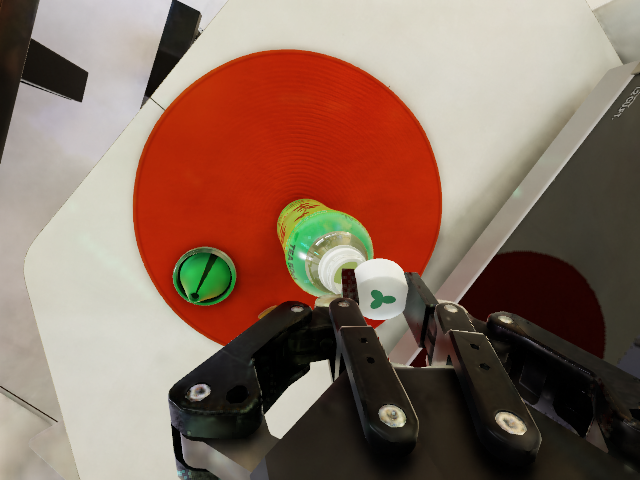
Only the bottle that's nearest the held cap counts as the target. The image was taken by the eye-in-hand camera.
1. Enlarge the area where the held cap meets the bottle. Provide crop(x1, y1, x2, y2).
crop(310, 220, 430, 340)
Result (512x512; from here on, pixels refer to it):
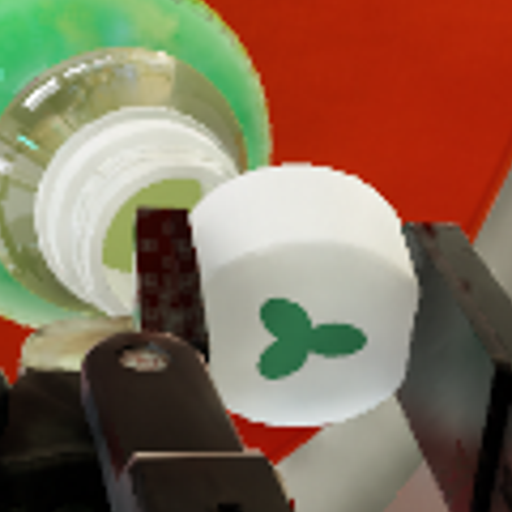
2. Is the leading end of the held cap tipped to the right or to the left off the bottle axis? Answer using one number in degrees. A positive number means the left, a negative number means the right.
-13
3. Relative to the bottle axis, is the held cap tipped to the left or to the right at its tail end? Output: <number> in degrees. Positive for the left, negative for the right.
13
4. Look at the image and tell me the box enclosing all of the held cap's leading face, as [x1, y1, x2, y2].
[171, 160, 404, 346]
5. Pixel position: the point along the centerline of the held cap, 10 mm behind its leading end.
(297, 306)
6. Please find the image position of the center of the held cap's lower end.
(287, 257)
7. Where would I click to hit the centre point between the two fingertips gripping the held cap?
(292, 288)
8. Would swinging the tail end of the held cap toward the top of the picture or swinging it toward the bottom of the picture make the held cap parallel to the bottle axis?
Up
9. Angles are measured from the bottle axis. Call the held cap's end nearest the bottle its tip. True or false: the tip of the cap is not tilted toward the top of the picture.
False
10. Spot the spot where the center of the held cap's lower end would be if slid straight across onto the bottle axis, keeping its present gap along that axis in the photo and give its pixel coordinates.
(204, 283)
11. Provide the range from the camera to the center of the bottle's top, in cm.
18.8 cm
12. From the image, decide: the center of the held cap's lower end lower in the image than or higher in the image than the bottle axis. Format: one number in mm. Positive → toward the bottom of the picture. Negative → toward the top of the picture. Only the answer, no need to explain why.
-2.8
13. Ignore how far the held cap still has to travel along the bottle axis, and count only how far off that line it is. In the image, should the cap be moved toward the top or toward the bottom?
Bottom
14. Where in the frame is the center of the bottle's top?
(175, 250)
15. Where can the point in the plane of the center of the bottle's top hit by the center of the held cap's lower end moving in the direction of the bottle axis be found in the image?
(253, 227)
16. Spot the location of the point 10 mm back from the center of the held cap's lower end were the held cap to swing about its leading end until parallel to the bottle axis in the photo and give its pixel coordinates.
(316, 284)
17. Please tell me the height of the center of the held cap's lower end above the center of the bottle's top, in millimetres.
13.3
